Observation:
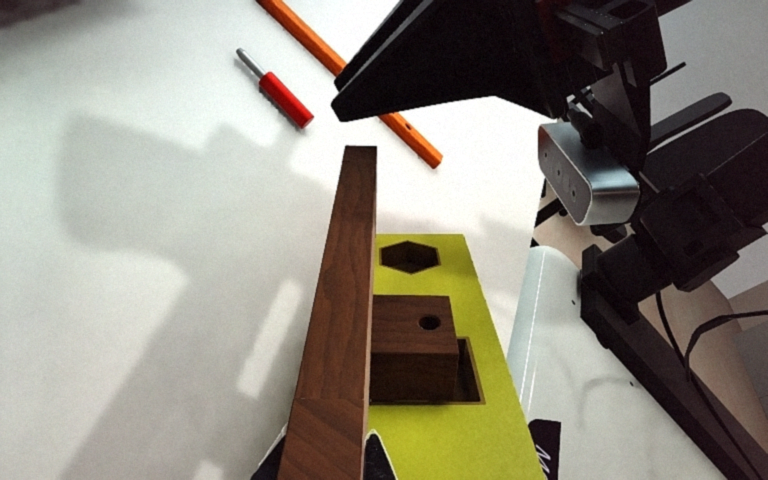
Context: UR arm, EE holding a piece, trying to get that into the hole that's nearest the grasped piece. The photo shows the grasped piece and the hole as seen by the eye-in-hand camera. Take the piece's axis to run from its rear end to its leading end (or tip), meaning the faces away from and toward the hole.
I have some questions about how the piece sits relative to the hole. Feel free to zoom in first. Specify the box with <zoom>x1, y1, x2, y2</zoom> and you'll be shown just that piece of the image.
<zoom>250, 190, 530, 470</zoom>
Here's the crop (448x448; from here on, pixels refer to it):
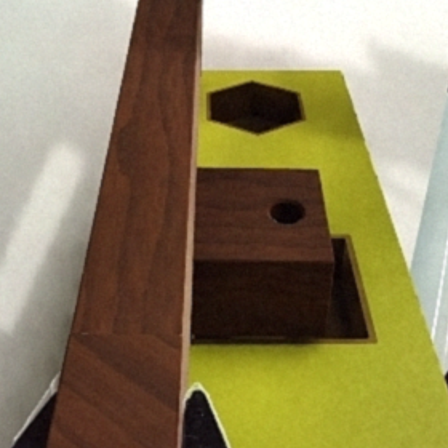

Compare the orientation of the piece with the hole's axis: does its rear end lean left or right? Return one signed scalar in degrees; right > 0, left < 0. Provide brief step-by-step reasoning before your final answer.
Leading end at (242, 283)
50 mm back along its center line: (251, 80)
If it were straight, that would be at (247, 72)
The difference has a component of 4.2 px right
At about 5.59 px/mm, that's 4.2 / 5.59 = 0.8 mm
Its rear end leans asin(0.8 / 50) = 1° that way, so its leading end points left
Answer: 1

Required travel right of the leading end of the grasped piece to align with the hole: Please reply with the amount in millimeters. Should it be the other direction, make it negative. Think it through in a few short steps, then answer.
Leading end at (242, 283), hole at (275, 284)
Gap along the axis ≈ 3.0 mm
Pushed straight in, it lands at (241, 294)
Its miss has a component of 32.9 px left
Scale that way ≈ 4.69 px/mm
Offset = 32.9 / 4.69 = 7.0 mm
Answer: 7.0

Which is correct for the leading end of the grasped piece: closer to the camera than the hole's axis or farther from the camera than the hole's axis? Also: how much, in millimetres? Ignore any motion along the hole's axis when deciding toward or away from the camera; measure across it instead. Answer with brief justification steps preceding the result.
Leading end at (242, 283), hole at (275, 284)
Gap along the axis ≈ 3.0 mm
Pushed straight in, it lands at (241, 294)
Its miss has a component of 12.1 px closer to the camera
Scale that way ≈ 3.27 px/mm
Offset = 12.1 / 3.27 = 3.7 mm
Answer: 3.7 mm closer

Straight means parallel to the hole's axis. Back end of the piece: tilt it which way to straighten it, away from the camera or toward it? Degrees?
Away from the camera, 3°

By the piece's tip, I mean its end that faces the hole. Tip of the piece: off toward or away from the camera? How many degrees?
Away, 3°

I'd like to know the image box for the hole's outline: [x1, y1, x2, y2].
[192, 237, 369, 339]

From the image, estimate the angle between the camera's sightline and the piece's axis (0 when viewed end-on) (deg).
45

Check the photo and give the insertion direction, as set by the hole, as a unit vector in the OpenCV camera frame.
[0.00, 0.88, 0.47]

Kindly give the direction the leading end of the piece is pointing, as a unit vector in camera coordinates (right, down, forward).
[-0.02, 0.86, 0.52]
